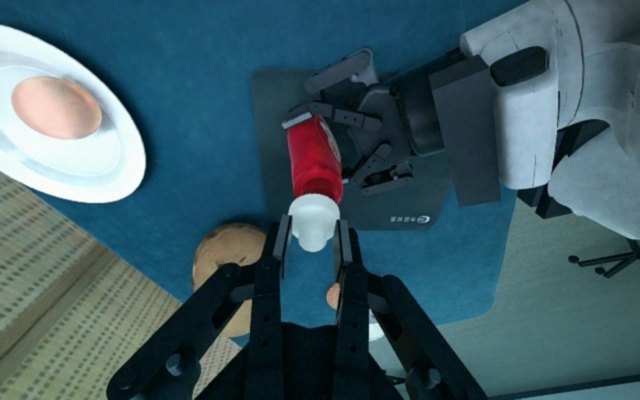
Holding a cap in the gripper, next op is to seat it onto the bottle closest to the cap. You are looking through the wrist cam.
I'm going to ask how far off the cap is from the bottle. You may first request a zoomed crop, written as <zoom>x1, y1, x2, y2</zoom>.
<zoom>260, 160, 360, 260</zoom>
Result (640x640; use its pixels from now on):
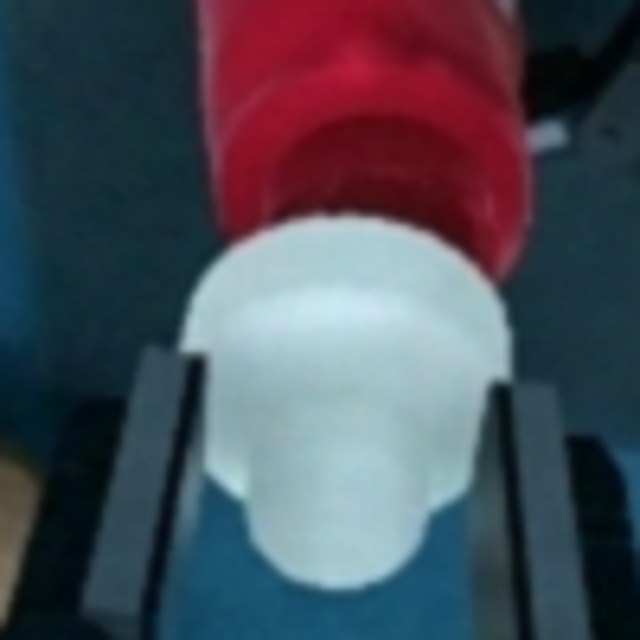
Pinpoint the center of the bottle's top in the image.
[380, 264]
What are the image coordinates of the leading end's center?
[347, 342]
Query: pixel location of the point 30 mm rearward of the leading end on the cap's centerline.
[335, 536]
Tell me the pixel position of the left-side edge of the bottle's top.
[259, 271]
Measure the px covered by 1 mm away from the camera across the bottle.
6.4
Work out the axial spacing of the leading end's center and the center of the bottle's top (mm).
11.8 mm
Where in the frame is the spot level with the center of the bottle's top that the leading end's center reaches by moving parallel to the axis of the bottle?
[344, 283]
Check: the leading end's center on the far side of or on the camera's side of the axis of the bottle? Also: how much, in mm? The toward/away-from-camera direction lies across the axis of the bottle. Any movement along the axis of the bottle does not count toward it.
Far side, 2.6 mm
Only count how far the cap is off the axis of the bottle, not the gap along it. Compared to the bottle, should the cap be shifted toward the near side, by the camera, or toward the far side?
Toward the near side, 2.6 mm.
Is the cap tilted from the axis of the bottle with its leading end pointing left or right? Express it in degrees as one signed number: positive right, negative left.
4
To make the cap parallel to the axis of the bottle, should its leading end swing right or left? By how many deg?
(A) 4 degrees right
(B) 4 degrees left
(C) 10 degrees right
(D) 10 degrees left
B
